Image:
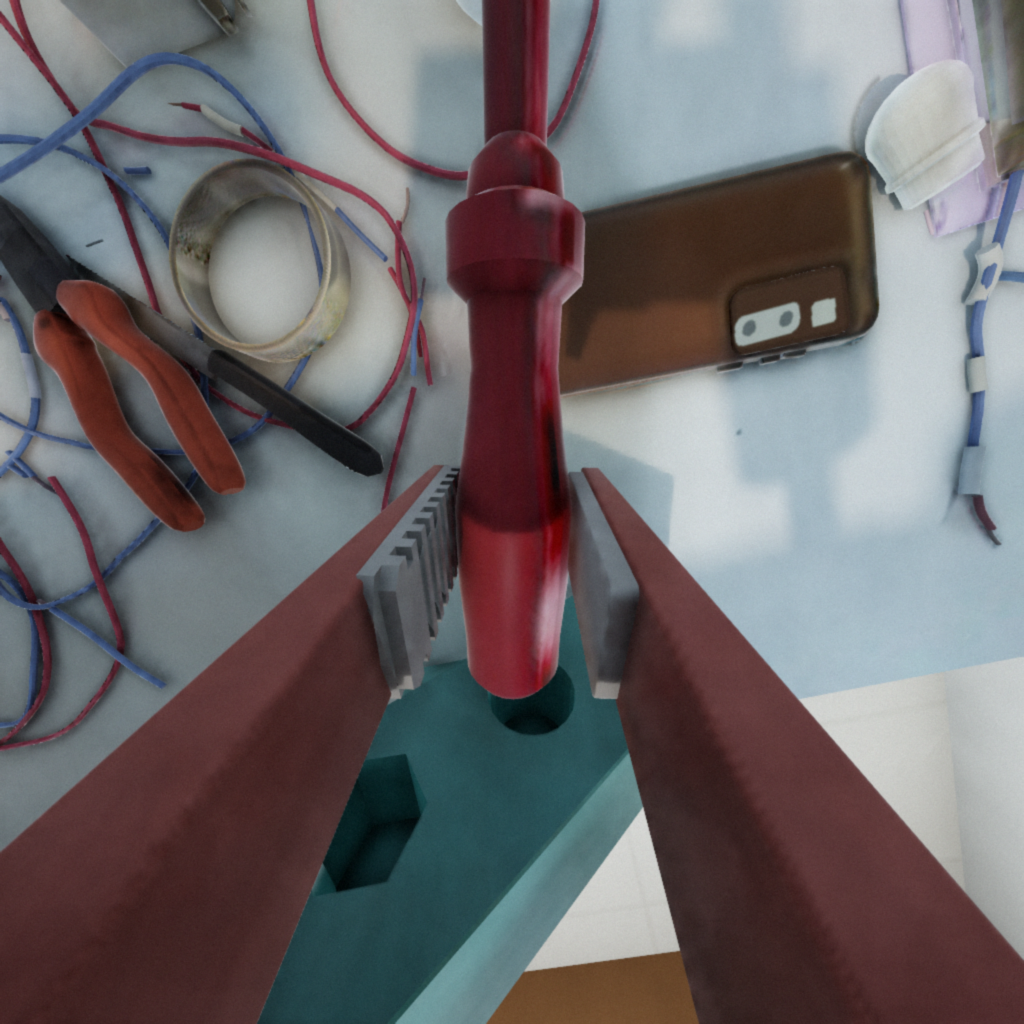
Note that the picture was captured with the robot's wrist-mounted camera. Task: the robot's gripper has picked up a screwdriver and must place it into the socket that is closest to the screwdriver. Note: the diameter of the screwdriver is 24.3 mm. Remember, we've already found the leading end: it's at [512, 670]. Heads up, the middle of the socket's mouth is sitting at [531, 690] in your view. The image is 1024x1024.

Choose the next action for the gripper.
Tilt the screwdriver's rear end 4° towards the camera, pivoting on its leading end. Shift the screwdriver 4.9 mm right and 5.4 mm away from the camera. Then slide it straight in.
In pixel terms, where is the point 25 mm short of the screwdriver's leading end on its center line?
[513, 586]
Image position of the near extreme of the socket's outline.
[532, 735]
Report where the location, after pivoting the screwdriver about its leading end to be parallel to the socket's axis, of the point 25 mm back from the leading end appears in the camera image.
[510, 591]
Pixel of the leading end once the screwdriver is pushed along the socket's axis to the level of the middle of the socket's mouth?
[513, 708]
